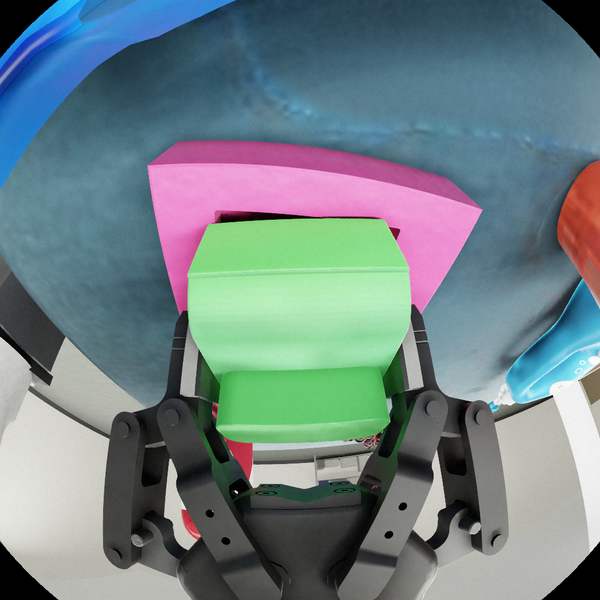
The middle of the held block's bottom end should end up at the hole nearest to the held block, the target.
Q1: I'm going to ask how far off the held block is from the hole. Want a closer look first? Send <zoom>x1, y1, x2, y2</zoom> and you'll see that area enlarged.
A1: <zoom>140, 80, 490, 430</zoom>
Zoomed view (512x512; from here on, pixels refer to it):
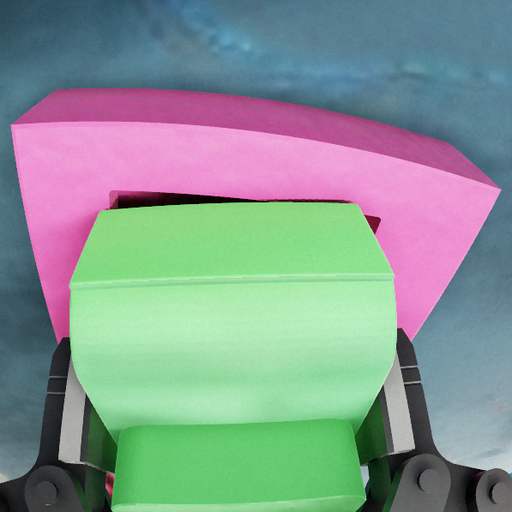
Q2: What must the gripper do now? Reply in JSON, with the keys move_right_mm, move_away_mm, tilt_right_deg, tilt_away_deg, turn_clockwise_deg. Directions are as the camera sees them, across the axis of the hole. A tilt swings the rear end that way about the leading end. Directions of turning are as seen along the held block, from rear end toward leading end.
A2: {"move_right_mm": 0.7, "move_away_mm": 2.8, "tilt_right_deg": 1, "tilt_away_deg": 0, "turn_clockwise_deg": 9}
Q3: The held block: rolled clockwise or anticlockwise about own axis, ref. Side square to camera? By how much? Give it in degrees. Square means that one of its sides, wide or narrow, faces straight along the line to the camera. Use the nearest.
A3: clockwise, 1°
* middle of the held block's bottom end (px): (231, 299)
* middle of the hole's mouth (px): (233, 301)
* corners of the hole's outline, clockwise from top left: (108, 190), (382, 217), (311, 372), (124, 365)
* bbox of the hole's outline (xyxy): [108, 190, 382, 372]
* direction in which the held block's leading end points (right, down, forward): [-0.03, -0.74, 0.68]
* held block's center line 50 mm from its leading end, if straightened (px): (243, 471)
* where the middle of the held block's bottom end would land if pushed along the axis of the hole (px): (230, 295)
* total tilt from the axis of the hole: 1°
